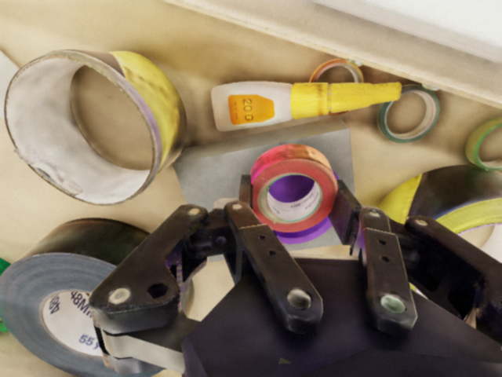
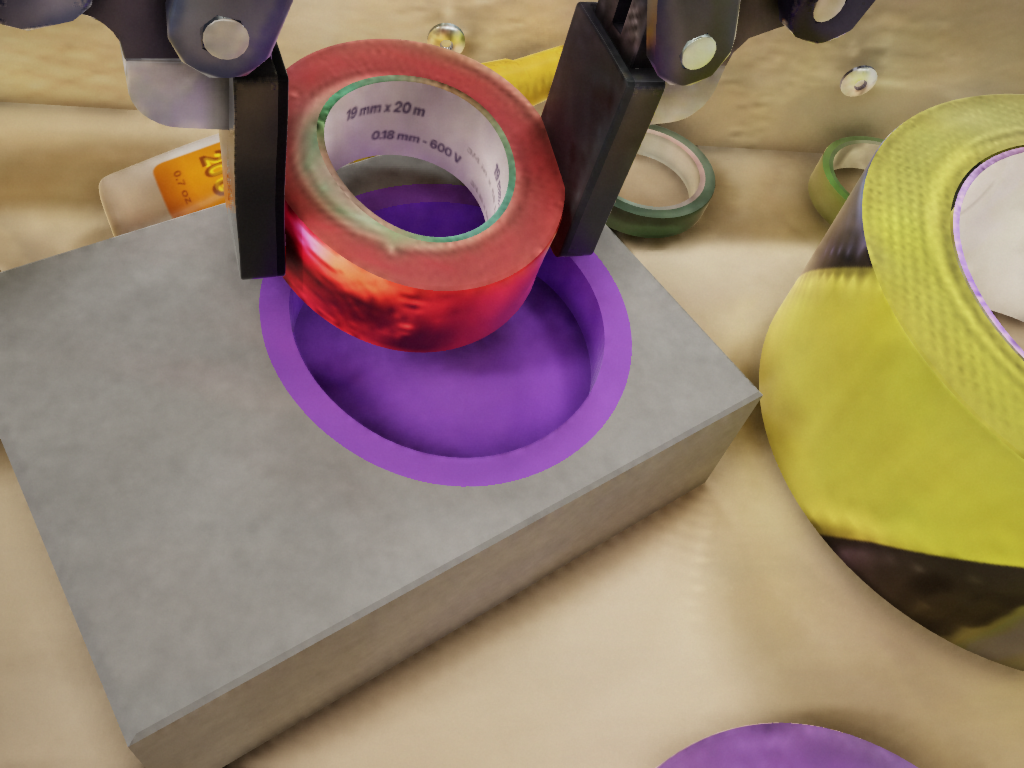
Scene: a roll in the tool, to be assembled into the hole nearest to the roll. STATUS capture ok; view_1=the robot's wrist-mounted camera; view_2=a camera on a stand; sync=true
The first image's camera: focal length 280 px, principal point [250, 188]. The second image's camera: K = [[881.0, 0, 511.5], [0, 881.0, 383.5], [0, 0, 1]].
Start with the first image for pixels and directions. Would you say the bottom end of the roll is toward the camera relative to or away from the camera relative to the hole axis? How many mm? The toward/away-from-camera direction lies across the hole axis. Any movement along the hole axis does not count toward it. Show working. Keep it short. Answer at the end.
The first image: leading end at [289, 182], hole at [292, 203]
The second image: leading end at [404, 225], hole at [450, 316]
Let g be the gap along the axis, d the offset away from the first image's camera, and s the offset to the right in the first image
s ≈ -0.3 mm
In the first image it looks -13.0 mm out along the axis: 0.5 g + 0.87 d = -13.0
In the second image it looks 14.7 mm out along the axis: 0.64 g - 0.63 d + 0.43 s = 14.7
Solving: g = 5.4 mm, d = -18.0 mm
So: 18.0 mm toward
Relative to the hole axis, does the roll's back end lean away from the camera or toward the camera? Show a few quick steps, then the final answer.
If it were straight, the roll would be seen about 25° from end-on
It's seen about 35° from end-on
Its back end leans 35 - 25 = 10° away from the camera, so its leading end points toward the camera
So: Away
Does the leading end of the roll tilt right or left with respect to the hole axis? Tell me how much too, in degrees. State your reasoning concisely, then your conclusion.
Leading end at [289, 182]
10 mm back along its center line: [291, 191]
If it were straight, that would be at [290, 189]
The difference has a component of 0.7 px right
At about 1.73 px/mm, that's 0.7 / 1.73 = 0.4 mm
Its back end leans asin(0.4 / 10) = 2° that way, so its leading end points left
So: 2 degrees left
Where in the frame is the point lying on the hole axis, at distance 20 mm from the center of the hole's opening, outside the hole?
[294, 219]
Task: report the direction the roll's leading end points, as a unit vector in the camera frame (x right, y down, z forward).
[0.00, -0.58, 0.81]
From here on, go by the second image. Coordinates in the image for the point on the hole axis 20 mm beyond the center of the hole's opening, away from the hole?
[461, 234]
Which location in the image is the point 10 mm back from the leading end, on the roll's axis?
[413, 189]
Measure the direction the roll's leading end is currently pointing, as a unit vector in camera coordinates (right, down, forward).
[-0.26, 0.46, 0.85]
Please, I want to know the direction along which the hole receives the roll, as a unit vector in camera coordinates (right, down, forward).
[-0.15, 0.58, 0.80]
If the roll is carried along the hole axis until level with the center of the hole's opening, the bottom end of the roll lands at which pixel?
[402, 246]
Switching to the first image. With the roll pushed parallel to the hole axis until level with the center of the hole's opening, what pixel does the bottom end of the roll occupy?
[289, 178]
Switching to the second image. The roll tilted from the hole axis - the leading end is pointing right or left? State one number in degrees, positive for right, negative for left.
-7
